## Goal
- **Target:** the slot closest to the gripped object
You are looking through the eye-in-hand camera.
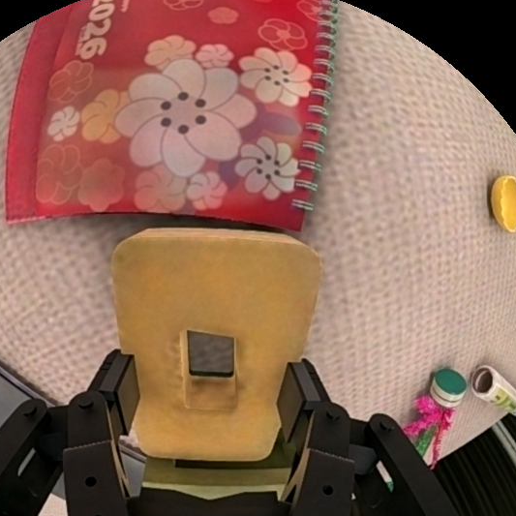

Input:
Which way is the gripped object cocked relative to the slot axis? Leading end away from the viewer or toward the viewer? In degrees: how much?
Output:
0°

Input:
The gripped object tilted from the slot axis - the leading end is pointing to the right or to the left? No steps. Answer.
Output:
Right

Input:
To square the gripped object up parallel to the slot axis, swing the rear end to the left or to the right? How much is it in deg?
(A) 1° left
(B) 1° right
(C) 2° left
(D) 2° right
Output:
D

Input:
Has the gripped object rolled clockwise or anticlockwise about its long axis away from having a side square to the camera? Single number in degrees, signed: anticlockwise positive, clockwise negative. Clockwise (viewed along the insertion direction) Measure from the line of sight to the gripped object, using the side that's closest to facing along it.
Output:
1

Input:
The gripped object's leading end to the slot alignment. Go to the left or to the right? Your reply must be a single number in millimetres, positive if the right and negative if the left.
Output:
19

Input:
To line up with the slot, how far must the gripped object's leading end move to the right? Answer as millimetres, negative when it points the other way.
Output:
19

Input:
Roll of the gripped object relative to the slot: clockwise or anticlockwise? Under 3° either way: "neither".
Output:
neither

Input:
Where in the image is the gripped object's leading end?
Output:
x=205, y=441

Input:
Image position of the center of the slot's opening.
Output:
x=237, y=447

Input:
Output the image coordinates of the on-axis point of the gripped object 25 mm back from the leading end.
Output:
x=206, y=412

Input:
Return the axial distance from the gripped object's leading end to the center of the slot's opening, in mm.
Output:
1

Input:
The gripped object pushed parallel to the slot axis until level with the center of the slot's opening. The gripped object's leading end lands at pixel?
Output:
x=205, y=442
